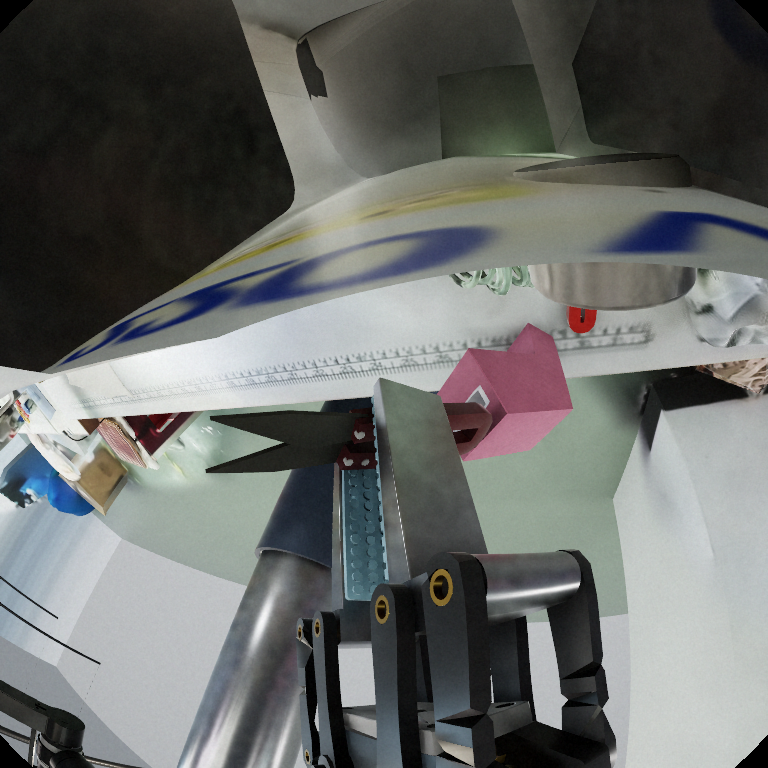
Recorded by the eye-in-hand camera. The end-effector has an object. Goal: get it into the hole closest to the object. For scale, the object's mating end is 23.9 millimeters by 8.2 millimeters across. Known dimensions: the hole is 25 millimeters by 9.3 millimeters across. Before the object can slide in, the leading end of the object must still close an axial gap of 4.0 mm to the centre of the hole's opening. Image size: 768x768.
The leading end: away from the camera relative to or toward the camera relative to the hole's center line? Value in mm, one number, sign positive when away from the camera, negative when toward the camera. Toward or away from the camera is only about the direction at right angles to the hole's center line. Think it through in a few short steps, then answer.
Leading end at (481, 428), hole at (468, 413)
Gap along the axis ≈ 4.0 mm
Pushed straight in, it lands at (487, 427)
Its miss has a component of 18.5 px toward the camera
Scale that way ≈ 1.45 px/mm
Offset = 18.5 / 1.45 = 12.8 mm
Answer: -12.8
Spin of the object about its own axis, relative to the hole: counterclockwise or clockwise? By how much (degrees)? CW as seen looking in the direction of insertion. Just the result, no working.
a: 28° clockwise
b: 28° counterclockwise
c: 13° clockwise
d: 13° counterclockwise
d
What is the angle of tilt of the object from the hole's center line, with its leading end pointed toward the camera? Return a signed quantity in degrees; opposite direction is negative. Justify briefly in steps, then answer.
If it were straight, the object would be seen about 47° from end-on
It's seen about 39° from end-on
Its tail end leans 47 - 39 = 8° toward the camera, so its leading end points away from the camera
Answer: -8
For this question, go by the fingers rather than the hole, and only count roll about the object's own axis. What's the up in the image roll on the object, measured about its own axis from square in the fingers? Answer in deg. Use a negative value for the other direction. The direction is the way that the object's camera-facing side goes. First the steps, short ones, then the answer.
Across its leading end, its midline runs from (476, 422) to (486, 433)
Square in the fingers, that would run from (477, 421) to (485, 435)
So it's rolled about 14° up in the image
Answer: 14
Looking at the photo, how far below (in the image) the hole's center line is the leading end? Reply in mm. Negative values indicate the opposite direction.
7.1
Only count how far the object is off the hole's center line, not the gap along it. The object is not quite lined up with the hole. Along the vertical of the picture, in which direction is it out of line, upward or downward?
Downward
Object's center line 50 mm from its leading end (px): (391, 437)
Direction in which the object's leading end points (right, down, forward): [0.81, 0.02, 0.58]
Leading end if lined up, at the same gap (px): (461, 414)
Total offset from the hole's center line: 14.6 mm
